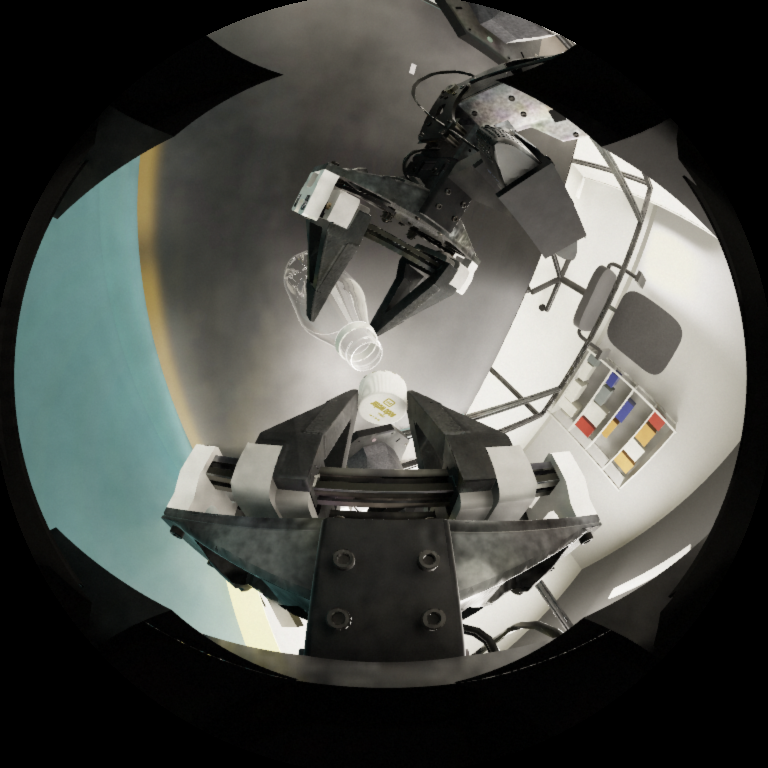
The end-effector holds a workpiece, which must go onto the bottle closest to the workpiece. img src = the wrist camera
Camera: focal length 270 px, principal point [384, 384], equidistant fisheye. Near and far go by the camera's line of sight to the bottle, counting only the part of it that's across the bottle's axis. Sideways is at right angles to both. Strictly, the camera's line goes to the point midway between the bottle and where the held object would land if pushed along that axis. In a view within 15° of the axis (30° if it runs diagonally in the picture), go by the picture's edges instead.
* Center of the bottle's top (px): [367, 357]
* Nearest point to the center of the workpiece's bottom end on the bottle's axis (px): [382, 379]
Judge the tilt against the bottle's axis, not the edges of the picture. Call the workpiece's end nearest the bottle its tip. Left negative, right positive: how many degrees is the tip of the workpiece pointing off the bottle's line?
23°
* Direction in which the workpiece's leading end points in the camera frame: [0.00, -0.68, 0.73]
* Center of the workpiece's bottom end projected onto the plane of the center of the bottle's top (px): [367, 365]
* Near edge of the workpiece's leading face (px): [373, 371]
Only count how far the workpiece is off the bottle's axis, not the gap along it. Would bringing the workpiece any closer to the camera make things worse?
No
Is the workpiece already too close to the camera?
No
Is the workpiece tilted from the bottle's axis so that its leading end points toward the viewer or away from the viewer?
Away
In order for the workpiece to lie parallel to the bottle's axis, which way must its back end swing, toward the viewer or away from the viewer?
Away
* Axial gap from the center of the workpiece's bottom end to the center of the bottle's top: 25 mm
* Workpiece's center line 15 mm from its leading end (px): [382, 405]
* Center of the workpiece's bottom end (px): [382, 388]
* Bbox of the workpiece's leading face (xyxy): [358, 370, 406, 404]
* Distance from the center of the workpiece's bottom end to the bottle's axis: 8 mm
